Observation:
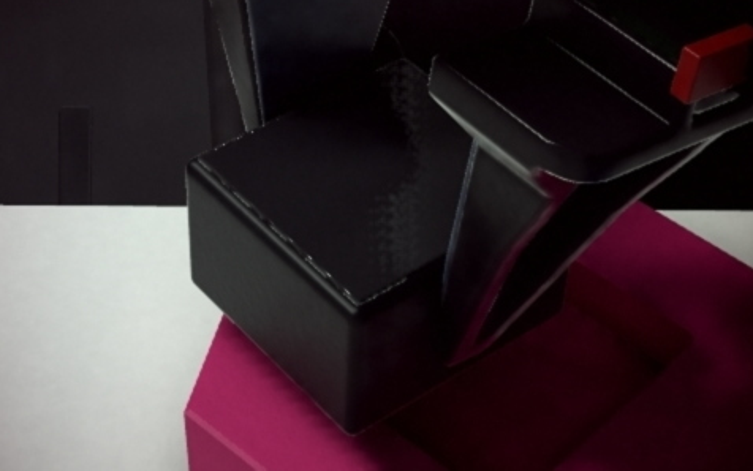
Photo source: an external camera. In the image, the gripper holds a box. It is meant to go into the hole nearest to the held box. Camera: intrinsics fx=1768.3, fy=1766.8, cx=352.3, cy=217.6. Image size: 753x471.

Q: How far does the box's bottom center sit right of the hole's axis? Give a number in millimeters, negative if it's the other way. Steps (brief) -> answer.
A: Bottom at (375, 298), hole at (492, 343)
Gap along the axis ≈ 8.1 mm
Pushed straight in, it lands at (375, 328)
Its miss has a component of 117.6 px left
Scale that way ≈ 5.44 px/mm
Offset = 117.6 / 5.44 = 21.6 mm
Answer: -21.6

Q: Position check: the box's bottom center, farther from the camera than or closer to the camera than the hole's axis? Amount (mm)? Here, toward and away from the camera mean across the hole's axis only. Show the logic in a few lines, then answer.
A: Bottom at (375, 298), hole at (492, 343)
Gap along the axis ≈ 8.1 mm
Pushed straight in, it lands at (375, 328)
Its miss has a component of 7.9 px farther from the camera
Scale that way ≈ 4.02 px/mm
Offset = 7.9 / 4.02 = 2.0 mm
Answer: 2.0 mm farther

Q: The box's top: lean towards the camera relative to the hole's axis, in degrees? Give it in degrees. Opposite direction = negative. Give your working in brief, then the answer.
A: If it were straight, the box would be seen about 43° from end-on
It's seen about 44° from end-on
Its top leans 44 - 43 = 1° farther from the camera, so its bottom points closer to the camera
Answer: -1

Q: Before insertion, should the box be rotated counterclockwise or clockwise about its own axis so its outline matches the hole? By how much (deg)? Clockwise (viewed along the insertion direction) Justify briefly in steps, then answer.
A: Across its bottom, its midline runs from (265, 359) to (478, 241)
Matched to the hole, that would run from (278, 370) to (465, 231)
So it's rolled about 8° clockwise
Answer: 8 degrees counterclockwise

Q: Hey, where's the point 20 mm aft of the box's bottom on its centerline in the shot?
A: (380, 217)

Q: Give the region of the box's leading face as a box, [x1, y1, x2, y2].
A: [187, 173, 566, 443]

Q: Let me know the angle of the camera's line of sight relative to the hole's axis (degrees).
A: 42

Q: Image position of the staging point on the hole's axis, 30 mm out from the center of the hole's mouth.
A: (503, 226)

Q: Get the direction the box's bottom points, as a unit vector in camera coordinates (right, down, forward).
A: [-0.03, 0.73, 0.68]

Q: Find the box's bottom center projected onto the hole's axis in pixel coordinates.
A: (494, 313)

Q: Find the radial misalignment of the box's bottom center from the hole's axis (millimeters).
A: 21.7
